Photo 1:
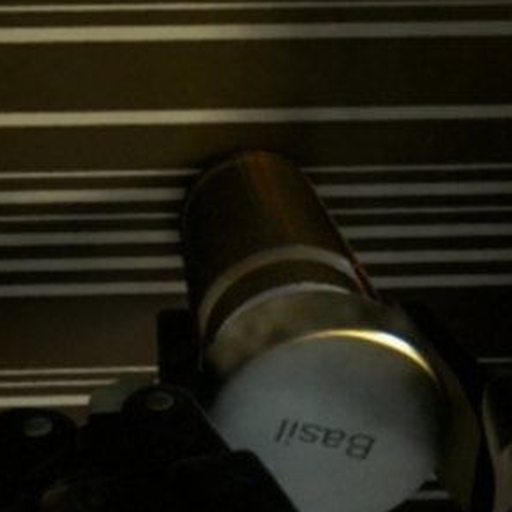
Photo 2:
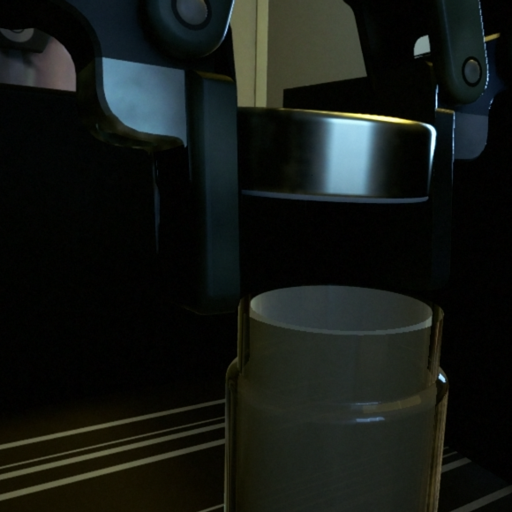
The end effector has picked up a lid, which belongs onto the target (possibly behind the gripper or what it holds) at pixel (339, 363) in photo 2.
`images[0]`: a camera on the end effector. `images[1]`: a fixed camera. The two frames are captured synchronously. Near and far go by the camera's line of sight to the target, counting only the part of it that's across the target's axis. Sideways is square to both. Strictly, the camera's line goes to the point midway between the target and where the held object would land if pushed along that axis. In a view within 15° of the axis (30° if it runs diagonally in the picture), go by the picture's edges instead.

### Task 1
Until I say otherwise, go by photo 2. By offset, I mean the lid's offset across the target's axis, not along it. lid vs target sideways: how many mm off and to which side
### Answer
6.2 mm, left

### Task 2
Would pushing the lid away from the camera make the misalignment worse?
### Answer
Yes
